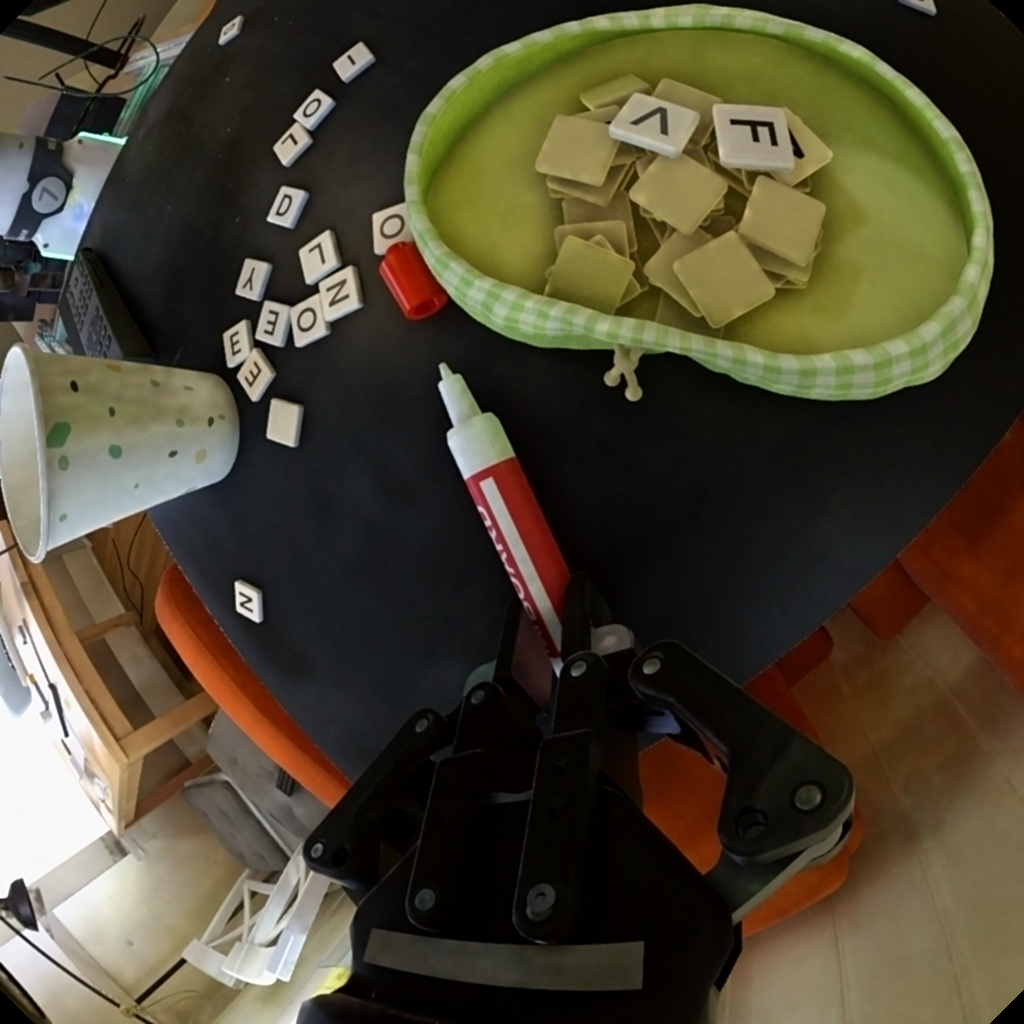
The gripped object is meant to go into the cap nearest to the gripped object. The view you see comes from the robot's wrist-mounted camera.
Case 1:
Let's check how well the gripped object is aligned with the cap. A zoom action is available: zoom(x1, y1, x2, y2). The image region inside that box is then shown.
zoom(320, 240, 550, 470)
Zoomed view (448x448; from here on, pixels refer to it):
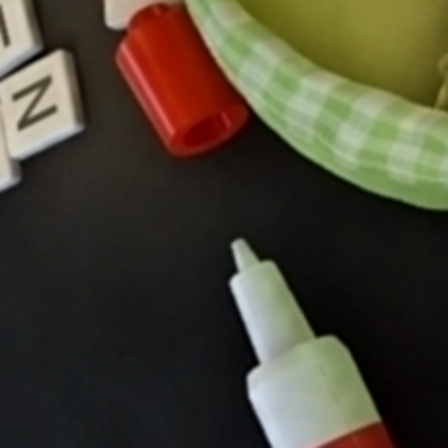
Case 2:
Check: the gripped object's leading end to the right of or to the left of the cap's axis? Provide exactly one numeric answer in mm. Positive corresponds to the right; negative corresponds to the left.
-4.6
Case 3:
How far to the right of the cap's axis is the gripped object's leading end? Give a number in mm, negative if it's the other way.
-4.6
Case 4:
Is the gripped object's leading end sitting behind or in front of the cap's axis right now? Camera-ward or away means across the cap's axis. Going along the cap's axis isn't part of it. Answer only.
In front
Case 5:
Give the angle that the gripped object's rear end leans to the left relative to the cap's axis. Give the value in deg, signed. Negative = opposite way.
2
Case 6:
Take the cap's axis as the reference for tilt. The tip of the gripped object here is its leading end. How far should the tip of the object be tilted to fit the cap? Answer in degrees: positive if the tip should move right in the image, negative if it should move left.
-2°
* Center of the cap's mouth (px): (209, 130)
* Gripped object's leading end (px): (237, 241)
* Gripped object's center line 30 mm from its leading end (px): (311, 400)
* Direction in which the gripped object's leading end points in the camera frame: [-0.42, -0.91, -0.03]
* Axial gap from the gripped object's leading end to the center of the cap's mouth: 24.2 mm
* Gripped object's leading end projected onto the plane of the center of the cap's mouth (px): (178, 127)
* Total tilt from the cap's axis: 2 degrees
